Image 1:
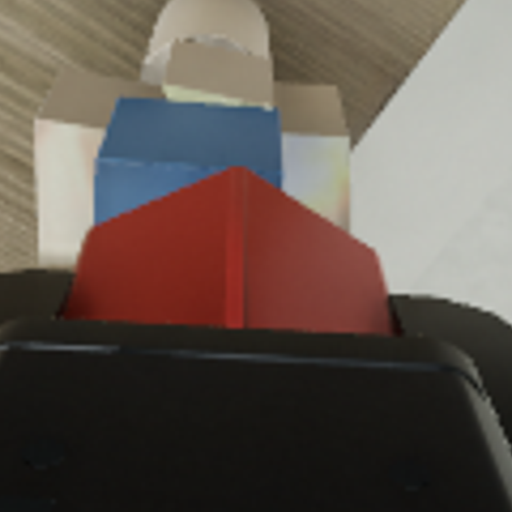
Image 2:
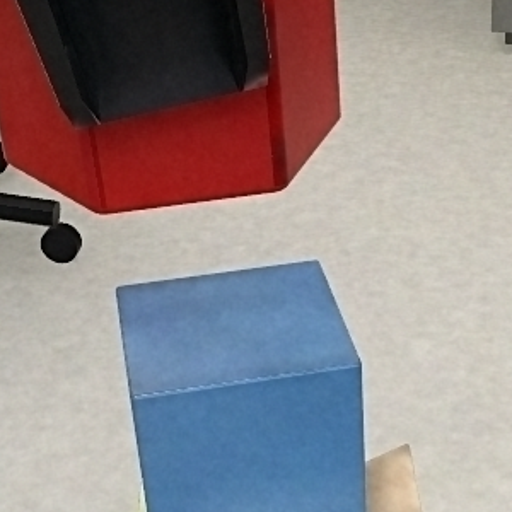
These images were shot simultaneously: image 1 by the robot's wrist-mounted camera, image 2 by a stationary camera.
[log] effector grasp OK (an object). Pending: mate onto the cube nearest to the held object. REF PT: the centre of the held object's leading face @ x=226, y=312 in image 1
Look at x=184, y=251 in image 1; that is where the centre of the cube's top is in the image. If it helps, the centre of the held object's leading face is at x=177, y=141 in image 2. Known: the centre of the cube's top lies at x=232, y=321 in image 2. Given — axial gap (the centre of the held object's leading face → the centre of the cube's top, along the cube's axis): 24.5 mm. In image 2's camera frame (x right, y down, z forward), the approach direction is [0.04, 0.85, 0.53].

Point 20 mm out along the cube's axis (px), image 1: x=175, y=317
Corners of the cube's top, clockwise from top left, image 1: x=92, y=157, x=285, y=171, x=268, y=338, x=89, y=326
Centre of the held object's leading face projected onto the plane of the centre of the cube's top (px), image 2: x=195, y=301
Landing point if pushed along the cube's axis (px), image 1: x=229, y=231

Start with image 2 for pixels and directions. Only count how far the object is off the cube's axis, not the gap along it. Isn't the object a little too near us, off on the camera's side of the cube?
No

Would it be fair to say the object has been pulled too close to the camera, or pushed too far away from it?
pushed

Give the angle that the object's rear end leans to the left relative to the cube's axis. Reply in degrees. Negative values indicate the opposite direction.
1

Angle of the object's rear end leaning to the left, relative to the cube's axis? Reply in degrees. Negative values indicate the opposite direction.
1

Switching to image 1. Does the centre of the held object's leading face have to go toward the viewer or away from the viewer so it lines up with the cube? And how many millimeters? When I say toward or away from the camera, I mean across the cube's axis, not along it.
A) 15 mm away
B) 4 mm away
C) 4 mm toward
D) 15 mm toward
B

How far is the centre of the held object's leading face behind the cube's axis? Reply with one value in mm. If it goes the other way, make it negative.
-4
